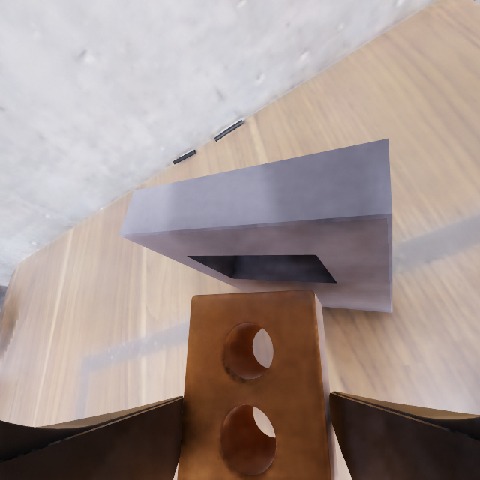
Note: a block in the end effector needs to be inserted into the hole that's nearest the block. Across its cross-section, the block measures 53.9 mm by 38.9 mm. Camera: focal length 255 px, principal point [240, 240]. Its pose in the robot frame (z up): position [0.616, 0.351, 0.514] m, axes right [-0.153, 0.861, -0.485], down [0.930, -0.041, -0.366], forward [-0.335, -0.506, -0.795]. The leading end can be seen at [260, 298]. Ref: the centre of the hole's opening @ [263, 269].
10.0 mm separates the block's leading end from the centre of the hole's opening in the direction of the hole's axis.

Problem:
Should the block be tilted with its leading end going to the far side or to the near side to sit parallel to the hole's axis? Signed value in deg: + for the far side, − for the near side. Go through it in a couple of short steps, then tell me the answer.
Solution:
If it were straight, the block would be seen about 82° from end-on
It's seen about 82° from end-on
Its tail end leans 82 - 82 = 0°
Answer: 0
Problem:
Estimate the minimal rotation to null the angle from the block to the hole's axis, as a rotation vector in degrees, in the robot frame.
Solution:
[0, -3, -7]
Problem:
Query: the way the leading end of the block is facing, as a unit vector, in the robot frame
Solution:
[-0.99, -0.13, 0.05]
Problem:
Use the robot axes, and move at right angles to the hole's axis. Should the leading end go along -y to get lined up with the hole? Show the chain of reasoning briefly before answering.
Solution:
Move right ≈ -0.4 mm, along [0.00, 0.90, -0.44]
Move to the far side ≈ -17.1 mm, along [0.00, -0.44, -0.90]
y: -0.4 × 0.9 + -17.1 × -0.44 = 7.2 mm
Answer: no
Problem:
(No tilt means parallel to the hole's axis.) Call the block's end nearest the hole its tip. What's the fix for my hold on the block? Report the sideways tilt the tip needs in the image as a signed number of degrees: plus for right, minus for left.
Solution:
8°
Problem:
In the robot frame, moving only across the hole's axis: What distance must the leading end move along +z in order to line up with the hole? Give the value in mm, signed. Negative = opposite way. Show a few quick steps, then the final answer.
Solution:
Move right ≈ -0.4 mm, along [0.00, 0.90, -0.44]
Move to the far side ≈ -17.1 mm, along [0.00, -0.44, -0.90]
z: -0.4 × -0.44 + -17.1 × -0.9 = 15.6 mm
Answer: 15.6
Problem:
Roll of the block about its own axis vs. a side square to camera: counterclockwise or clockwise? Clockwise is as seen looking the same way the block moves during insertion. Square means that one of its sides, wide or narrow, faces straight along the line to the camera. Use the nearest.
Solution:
counterclockwise
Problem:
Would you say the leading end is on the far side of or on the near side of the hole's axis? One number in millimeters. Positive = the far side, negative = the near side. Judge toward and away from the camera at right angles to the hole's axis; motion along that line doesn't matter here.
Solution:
17.1
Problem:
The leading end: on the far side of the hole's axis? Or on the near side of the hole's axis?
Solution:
far side
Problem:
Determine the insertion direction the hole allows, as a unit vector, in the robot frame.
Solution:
[-1.00, 0.00, 0.00]
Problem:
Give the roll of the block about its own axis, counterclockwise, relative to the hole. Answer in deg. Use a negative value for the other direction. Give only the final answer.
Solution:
-8
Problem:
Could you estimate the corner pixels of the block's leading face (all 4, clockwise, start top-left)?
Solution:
[191, 294], [314, 288], [321, 301], [225, 304]
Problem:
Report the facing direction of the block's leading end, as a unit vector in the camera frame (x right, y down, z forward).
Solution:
[0.01, -0.94, 0.35]
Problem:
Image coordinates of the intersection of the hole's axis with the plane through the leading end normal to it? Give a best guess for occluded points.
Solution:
[260, 292]
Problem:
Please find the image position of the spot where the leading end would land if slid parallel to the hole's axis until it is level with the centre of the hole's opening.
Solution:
[263, 278]
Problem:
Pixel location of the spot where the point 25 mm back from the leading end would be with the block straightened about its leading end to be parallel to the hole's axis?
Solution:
[253, 354]
